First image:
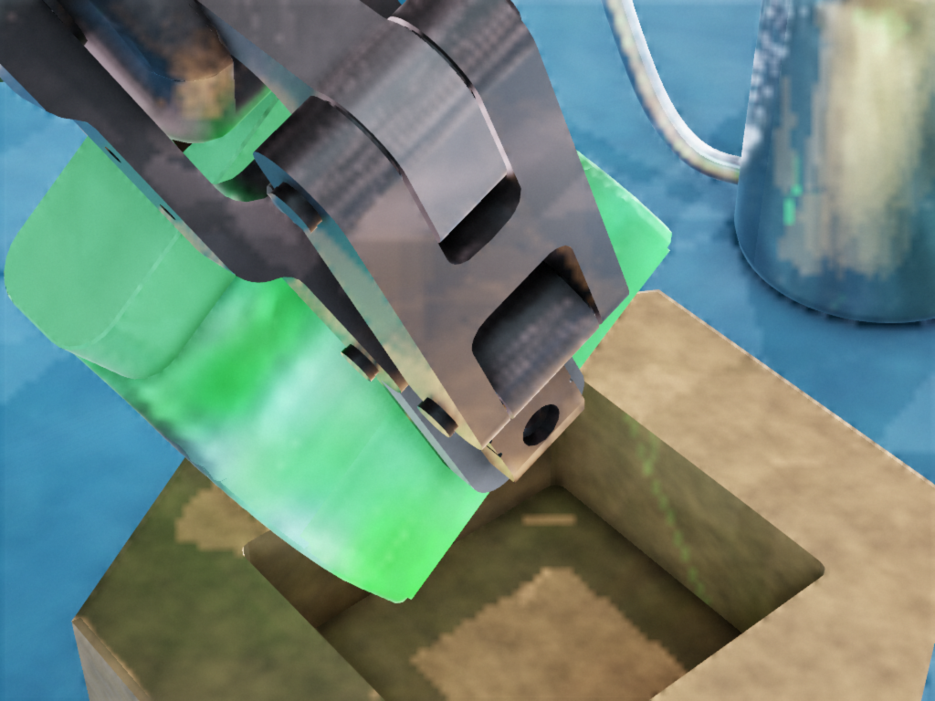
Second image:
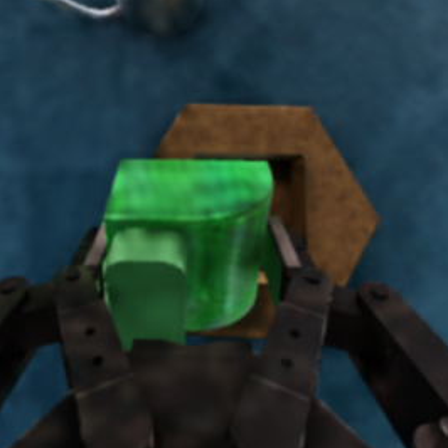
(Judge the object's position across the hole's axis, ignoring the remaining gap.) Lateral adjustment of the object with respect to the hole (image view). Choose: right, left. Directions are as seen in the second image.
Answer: Right
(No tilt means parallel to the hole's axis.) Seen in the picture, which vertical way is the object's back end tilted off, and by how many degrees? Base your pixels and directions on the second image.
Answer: Down, 39°
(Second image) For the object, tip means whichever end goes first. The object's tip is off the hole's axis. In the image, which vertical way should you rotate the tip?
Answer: Down
